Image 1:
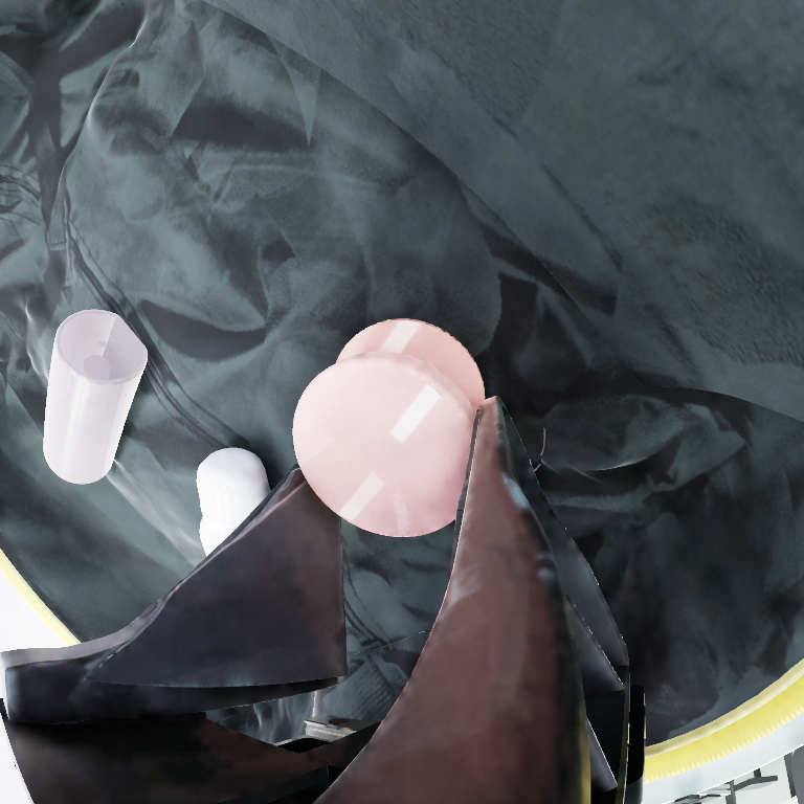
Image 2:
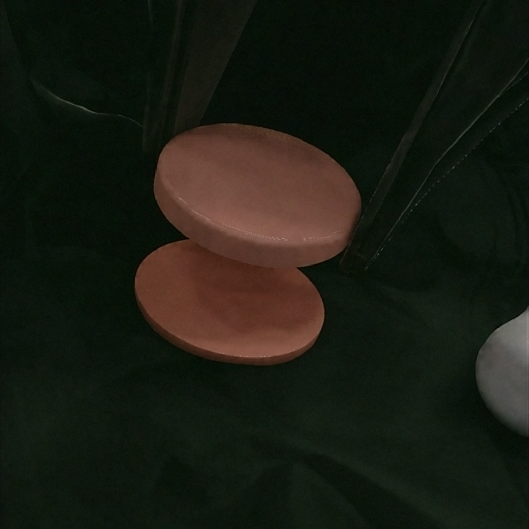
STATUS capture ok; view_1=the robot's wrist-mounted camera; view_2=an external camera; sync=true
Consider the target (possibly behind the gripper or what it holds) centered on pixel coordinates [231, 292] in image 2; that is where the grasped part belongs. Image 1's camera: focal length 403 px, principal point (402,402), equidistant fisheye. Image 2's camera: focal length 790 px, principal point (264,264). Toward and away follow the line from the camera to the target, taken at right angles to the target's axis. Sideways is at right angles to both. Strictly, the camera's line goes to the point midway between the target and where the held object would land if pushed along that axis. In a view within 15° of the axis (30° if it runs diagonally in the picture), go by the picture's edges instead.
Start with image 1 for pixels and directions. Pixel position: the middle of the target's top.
(405,398)
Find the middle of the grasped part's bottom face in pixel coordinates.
(388,445)
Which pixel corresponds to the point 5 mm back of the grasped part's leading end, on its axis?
(382,453)
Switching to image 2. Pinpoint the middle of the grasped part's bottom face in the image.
(255,201)
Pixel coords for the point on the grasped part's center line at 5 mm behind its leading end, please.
(259,186)
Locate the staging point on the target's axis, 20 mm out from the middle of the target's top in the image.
(246,235)
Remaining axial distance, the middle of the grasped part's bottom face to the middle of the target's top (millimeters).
29.6 mm
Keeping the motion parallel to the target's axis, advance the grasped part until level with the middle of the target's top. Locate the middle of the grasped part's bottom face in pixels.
(233,285)
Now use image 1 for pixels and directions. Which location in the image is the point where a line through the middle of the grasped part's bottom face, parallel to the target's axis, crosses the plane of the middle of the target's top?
(410,405)
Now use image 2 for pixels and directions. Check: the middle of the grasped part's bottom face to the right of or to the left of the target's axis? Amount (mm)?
0.1 mm right
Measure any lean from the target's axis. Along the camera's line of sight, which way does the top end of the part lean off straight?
Toward the camera
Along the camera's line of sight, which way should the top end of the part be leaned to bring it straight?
Away from the camera
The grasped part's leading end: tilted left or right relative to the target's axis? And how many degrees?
1 deg left
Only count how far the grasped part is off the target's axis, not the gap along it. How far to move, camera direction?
3.3 mm toward the camera.
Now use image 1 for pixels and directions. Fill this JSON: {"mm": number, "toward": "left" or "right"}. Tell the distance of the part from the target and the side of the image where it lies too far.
{"mm": 3.1, "toward": "right"}
